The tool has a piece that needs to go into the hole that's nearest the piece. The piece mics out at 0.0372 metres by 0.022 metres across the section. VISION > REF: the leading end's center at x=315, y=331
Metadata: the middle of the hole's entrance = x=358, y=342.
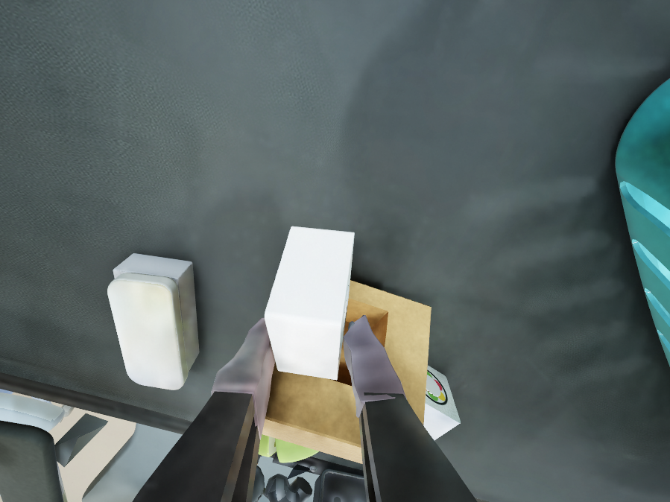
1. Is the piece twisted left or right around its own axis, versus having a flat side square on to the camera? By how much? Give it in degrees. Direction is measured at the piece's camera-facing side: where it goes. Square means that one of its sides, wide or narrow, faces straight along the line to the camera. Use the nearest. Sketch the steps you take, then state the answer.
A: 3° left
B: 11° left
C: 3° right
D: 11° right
Across its leading end, its midline runs from x=289, y=328 to x=343, y=335
Square to the camera, that would run from x=288, y=332 to x=343, y=330
So it's rolled about 11° left
=> B

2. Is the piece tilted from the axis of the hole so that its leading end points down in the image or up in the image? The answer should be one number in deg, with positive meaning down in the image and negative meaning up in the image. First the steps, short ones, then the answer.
Leading end at x=315, y=331
30 mm back along its center line: x=314, y=284
If it were straight, that would be at x=338, y=297
The difference has a component of 13.2 px up in the image
At about 2.81 px/mm, that's 13.2 / 2.81 = 4.7 mm
Its back end leans asin(4.7 / 30) = 9° that way, so its leading end points down in the image
=> 9

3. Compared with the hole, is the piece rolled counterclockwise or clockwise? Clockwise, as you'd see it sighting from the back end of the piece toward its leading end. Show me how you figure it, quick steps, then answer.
Across its leading end, its midline runs from x=289, y=328 to x=343, y=335
Matched to the hole, that would run from x=289, y=326 to x=343, y=336
So it's rolled about 3° counterclockwise
=> Counterclockwise

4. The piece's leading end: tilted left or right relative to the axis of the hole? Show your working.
Leading end at x=315, y=331
30 mm back along its center line: x=314, y=284
If it were straight, that would be at x=338, y=297
The difference has a component of 22.8 px left
At about 3.09 px/mm, that's 22.8 / 3.09 = 7.4 mm
Its back end leans asin(7.4 / 30) = 14° that way, so its leading end points right
=> Right

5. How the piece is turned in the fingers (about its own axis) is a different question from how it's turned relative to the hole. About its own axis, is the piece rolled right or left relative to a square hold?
Left
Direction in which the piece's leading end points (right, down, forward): [0.03, 0.61, 0.79]
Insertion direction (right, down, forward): [-0.22, 0.47, 0.85]
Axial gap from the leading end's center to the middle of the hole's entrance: 9.6 mm
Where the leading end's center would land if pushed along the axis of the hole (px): x=310, y=340
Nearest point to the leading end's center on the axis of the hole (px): x=367, y=334
